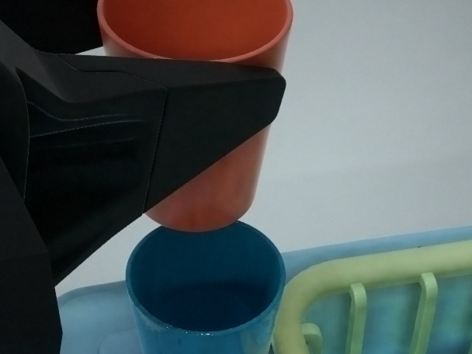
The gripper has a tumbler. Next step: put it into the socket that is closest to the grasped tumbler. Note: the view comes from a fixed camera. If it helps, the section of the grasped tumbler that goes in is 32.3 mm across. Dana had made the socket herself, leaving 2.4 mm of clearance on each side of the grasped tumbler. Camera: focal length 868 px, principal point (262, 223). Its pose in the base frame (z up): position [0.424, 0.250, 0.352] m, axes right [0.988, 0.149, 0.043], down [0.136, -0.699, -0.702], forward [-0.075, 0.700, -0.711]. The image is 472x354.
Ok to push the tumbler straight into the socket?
No. Shift the tumbler 2.6 mm to the right and 13.5 mm toward the viewer. Then slide it straight in.

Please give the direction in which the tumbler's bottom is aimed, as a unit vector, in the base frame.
[-0.02, 0.01, -1.00]

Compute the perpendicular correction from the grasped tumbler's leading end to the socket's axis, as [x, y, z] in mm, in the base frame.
[5.3, -12.7, 0.0]

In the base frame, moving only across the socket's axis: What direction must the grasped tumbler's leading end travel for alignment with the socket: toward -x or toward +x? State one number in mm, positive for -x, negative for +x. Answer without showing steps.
-5.3

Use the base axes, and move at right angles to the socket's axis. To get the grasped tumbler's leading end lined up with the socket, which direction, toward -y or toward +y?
-y
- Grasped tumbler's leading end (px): (194, 189)
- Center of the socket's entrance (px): (206, 271)
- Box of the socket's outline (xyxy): [131, 218, 281, 331]
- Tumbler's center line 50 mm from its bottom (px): (195, 18)
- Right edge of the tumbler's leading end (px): (255, 189)
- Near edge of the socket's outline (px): (207, 331)
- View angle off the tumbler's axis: 46°
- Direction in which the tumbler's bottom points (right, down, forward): [-0.06, 0.69, 0.72]
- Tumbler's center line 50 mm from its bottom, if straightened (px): (192, 17)
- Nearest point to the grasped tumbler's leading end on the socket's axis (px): (205, 227)
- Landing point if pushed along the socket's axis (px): (195, 233)
